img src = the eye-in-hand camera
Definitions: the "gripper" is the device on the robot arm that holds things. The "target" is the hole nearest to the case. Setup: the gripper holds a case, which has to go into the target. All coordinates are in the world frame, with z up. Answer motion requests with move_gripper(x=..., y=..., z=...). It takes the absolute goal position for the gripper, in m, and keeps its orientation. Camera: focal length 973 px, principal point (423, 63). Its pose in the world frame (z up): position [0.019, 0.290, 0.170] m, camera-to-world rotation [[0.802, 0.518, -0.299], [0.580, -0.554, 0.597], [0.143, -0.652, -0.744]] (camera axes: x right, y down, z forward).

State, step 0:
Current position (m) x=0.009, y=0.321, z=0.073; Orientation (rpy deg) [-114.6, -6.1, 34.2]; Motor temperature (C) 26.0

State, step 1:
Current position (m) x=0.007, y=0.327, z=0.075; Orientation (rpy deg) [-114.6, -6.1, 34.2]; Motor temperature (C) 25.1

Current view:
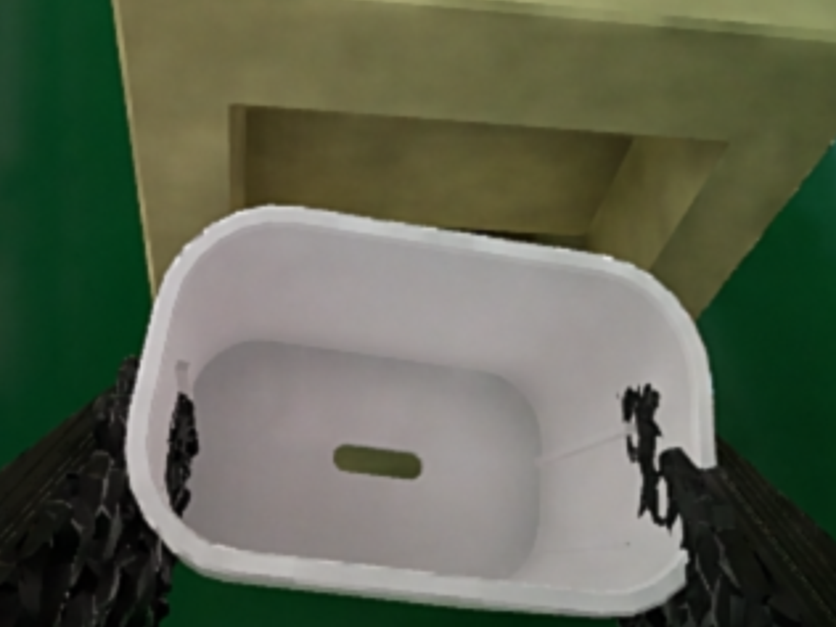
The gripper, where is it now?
x=0.007, y=0.327, z=0.075
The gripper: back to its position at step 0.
move_gripper(x=0.009, y=0.321, z=0.073)
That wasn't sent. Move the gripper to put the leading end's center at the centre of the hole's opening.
move_gripper(x=0.007, y=0.335, z=0.074)
